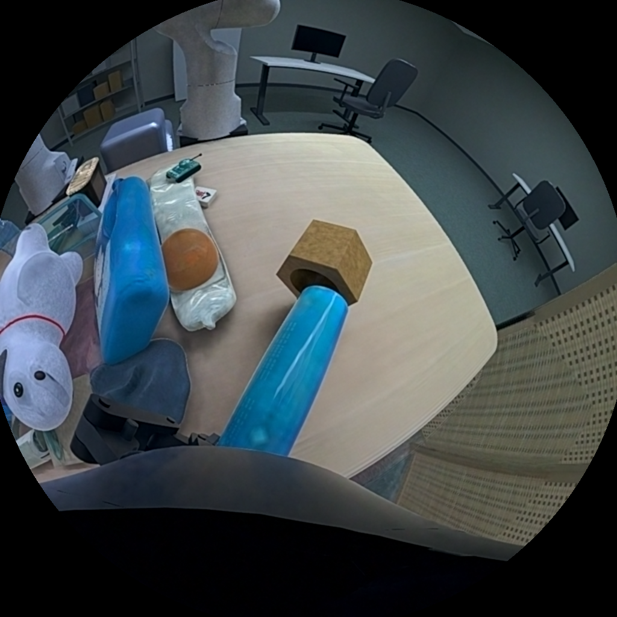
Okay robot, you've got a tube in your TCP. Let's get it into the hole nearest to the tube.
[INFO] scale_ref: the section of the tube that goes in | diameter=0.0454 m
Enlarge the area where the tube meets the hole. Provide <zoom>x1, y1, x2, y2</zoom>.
<zoom>190, 230, 450, 490</zoom>
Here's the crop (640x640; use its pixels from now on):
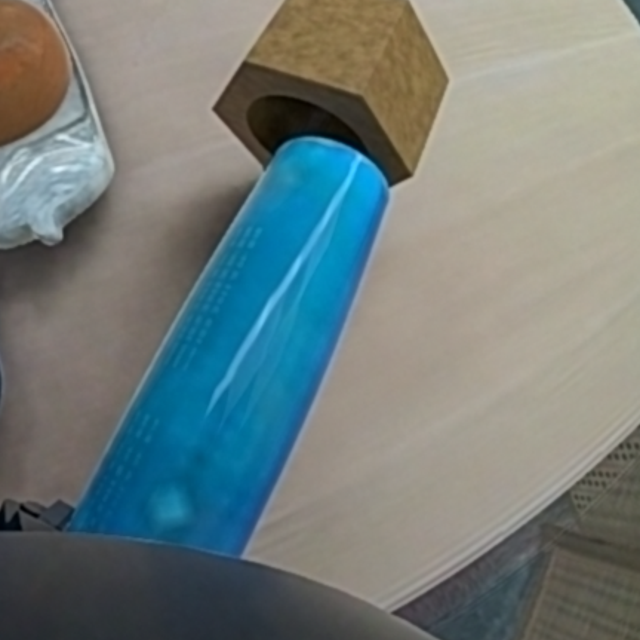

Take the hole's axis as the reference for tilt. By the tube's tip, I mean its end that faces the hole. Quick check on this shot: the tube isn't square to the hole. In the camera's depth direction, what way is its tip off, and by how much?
Away from the camera, 7°

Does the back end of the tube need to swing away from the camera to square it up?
Yes

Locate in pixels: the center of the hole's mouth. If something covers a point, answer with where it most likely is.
[306, 141]

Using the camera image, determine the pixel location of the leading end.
[332, 179]

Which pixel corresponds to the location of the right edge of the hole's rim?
[366, 172]

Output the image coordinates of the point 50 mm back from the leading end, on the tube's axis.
[273, 301]

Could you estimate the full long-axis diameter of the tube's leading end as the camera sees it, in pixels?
123 px

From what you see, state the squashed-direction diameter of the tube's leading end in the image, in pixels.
69 px

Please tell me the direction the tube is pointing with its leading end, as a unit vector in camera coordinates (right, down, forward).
[0.40, -0.76, 0.52]

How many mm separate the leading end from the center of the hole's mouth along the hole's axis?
9 mm

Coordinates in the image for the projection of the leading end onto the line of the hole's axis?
[295, 162]

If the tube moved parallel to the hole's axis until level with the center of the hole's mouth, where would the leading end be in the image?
[342, 158]

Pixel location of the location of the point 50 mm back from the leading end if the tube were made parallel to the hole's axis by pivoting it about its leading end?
[270, 305]
